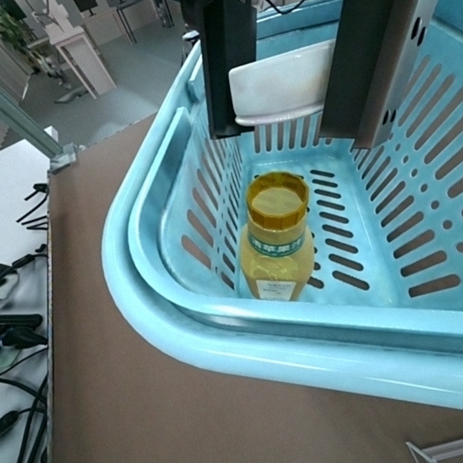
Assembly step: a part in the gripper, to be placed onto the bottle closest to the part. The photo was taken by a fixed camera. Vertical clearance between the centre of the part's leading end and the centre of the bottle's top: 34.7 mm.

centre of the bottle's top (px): [276, 192]
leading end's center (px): [282, 110]
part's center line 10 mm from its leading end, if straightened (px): [283, 81]
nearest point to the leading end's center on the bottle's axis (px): [278, 130]
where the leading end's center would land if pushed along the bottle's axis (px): [279, 174]
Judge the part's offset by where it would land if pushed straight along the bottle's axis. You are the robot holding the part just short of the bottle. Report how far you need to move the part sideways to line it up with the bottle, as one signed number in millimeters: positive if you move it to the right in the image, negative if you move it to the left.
-1.2 mm
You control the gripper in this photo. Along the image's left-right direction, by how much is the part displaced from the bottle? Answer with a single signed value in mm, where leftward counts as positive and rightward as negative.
-1.2 mm
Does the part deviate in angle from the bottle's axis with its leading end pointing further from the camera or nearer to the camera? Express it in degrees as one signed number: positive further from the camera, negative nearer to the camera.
-17
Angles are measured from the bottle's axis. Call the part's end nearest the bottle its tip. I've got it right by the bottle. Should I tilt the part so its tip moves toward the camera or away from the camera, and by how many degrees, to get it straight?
Tip away from the camera, 17°
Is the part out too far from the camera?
Yes
